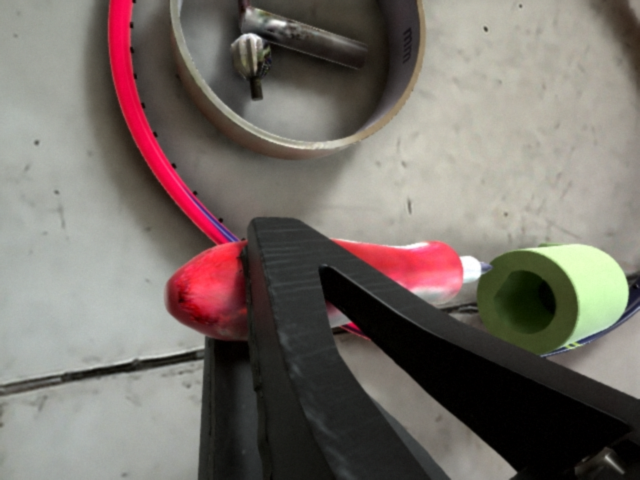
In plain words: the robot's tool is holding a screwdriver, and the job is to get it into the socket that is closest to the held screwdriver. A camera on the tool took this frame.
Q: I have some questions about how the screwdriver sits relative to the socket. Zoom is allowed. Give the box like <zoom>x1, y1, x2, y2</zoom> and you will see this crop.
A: <zoom>370, 110, 640, 380</zoom>
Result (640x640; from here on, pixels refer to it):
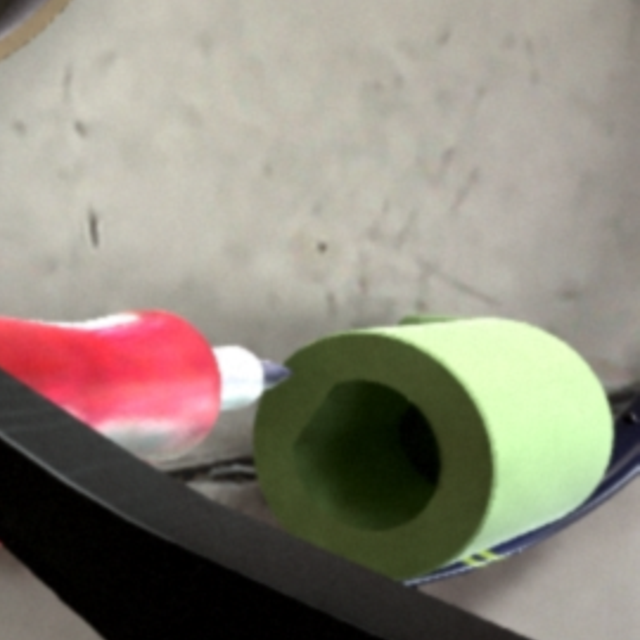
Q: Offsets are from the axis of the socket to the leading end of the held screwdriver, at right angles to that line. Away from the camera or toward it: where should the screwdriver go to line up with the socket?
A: Toward it
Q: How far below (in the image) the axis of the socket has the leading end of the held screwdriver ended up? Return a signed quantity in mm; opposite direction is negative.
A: -13
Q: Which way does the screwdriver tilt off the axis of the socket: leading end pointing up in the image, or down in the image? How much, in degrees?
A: Down, 1 degree
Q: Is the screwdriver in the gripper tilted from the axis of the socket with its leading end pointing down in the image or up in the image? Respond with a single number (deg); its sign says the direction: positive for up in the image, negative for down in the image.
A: -1
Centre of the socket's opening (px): [362, 455]
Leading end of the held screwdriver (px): [295, 371]
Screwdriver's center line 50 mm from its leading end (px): [57, 393]
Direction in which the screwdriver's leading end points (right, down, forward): [0.76, -0.01, 0.65]
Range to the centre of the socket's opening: 17.4 cm
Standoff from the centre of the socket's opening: 10 mm
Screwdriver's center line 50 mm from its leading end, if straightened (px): [57, 403]
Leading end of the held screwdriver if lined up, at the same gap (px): [327, 463]
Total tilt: 1 degree
